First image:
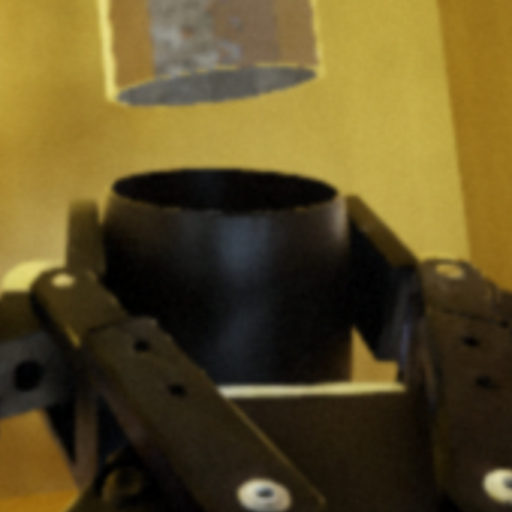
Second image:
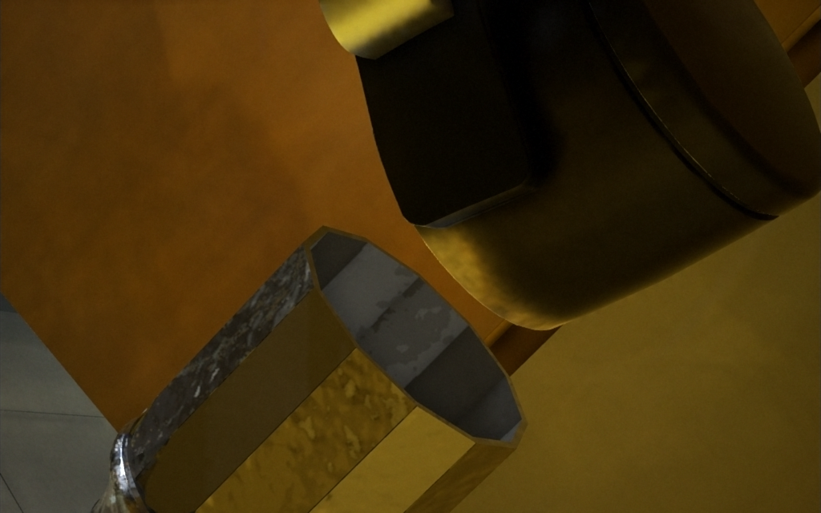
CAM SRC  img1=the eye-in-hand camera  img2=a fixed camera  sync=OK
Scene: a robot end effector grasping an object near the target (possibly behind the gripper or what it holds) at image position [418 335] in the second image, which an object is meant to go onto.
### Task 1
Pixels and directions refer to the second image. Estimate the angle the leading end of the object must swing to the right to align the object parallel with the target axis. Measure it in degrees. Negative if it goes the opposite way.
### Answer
+12

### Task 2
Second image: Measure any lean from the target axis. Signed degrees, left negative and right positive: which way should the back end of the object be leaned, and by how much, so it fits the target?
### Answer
-12°

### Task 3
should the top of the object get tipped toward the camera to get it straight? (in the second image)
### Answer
no

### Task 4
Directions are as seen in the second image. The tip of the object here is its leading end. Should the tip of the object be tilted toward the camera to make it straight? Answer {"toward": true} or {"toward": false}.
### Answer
{"toward": true}

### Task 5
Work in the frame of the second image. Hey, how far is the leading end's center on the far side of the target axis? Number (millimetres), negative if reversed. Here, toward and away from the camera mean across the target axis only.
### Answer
+1

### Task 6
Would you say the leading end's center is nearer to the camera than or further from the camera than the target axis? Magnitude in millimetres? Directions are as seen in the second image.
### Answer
further, 1 mm
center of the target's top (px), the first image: (213, 88)
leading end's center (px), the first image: (221, 185)
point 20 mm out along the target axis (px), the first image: (222, 173)
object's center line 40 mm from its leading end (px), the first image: (219, 357)
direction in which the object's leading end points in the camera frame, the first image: [-0.01, -0.98, -0.17]
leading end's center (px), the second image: (471, 196)
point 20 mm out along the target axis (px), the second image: (499, 253)
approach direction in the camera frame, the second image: [-0.66, 0.68, 0.30]
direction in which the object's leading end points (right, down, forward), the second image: [-0.75, 0.49, 0.45]
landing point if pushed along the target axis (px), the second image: (378, 292)
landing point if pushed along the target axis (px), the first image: (210, 81)

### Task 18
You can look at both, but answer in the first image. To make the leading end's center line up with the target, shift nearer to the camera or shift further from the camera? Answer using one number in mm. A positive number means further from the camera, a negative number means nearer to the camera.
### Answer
+10

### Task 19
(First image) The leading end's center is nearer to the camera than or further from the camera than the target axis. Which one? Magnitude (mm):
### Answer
nearer, 10 mm
